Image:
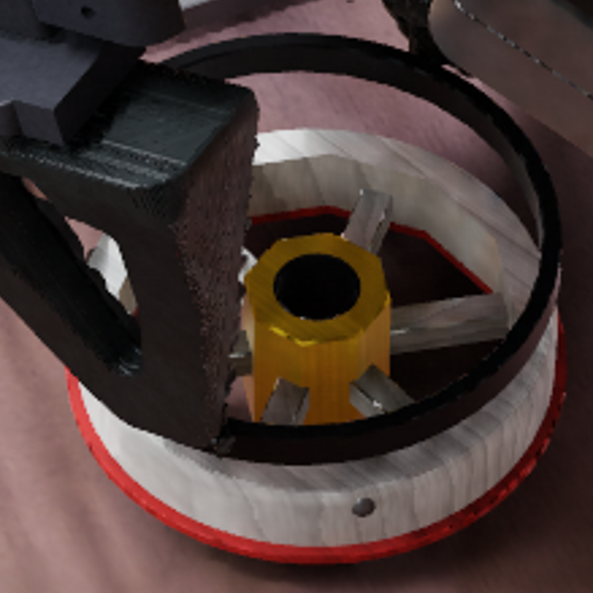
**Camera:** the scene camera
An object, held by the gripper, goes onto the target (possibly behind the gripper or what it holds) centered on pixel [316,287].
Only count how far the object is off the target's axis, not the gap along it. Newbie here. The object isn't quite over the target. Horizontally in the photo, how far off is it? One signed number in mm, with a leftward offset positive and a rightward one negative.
+2.7 mm

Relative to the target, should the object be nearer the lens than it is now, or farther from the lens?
Nearer
